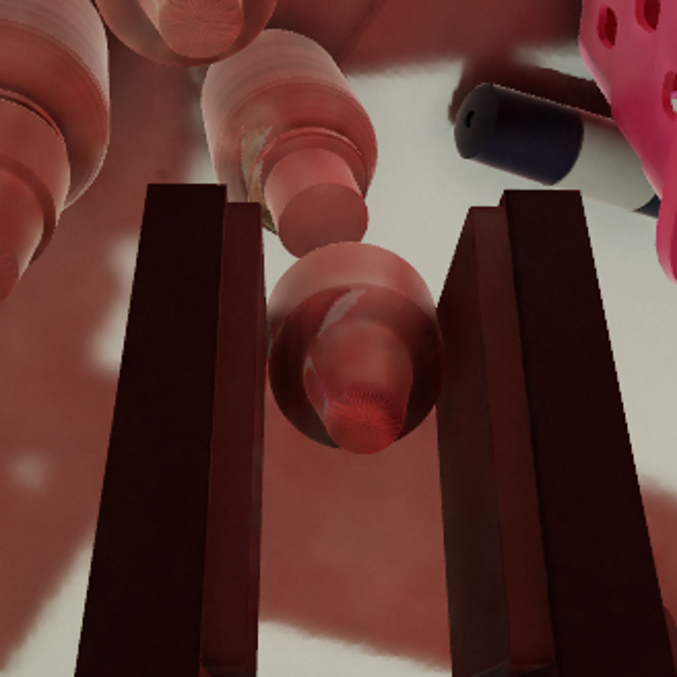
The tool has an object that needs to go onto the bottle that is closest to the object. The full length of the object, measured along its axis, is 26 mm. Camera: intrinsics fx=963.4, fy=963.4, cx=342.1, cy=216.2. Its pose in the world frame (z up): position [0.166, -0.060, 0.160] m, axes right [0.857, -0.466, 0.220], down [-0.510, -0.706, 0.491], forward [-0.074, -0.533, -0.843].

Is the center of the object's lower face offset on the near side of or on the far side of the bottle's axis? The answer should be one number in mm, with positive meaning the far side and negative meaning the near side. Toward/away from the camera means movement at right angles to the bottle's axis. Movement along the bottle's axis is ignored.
-4.8
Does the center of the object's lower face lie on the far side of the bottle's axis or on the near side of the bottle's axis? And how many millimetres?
Near side, 4.8 mm
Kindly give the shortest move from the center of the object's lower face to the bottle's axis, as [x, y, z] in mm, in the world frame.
[0.6, -5.0, 0.0]
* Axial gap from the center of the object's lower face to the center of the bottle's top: 28.5 mm
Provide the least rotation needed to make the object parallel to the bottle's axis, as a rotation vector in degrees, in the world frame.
[20, 0, 0]
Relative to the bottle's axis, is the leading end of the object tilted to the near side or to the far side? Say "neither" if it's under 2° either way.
Far side
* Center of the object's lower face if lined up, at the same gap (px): (375, 349)
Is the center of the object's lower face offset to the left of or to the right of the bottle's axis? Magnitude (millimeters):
Left, 1.5 mm
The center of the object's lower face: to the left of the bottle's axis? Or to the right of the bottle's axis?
Left
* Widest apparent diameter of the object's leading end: 172 px
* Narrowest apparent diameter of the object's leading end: 162 px
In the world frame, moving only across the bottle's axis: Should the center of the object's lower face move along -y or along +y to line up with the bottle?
-y
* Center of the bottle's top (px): (323, 224)
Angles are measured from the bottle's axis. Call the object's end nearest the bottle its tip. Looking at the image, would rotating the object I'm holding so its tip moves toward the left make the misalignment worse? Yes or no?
No
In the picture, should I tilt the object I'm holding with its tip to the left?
Yes
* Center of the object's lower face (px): (350, 323)
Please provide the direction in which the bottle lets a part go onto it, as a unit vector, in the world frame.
[0.00, 0.00, -1.00]
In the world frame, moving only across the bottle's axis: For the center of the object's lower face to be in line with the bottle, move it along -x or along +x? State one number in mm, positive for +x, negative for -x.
0.6
